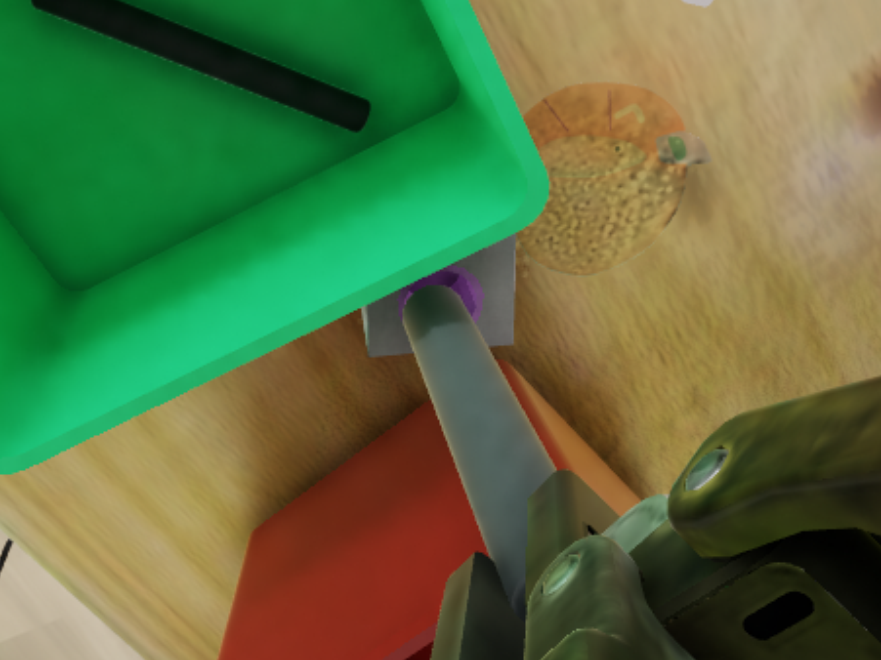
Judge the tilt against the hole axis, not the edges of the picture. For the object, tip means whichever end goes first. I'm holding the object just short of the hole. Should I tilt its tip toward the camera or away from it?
Toward the camera.
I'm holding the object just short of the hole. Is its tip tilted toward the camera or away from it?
Away from the camera.
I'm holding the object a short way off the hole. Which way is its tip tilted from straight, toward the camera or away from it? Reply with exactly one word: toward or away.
away
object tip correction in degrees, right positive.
4
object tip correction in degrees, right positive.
4
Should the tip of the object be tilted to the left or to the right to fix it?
The tip should be tilted to the right.
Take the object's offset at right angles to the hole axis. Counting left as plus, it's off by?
2.7 mm
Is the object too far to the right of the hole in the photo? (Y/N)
N
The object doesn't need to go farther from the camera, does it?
Yes, it does.
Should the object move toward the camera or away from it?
away
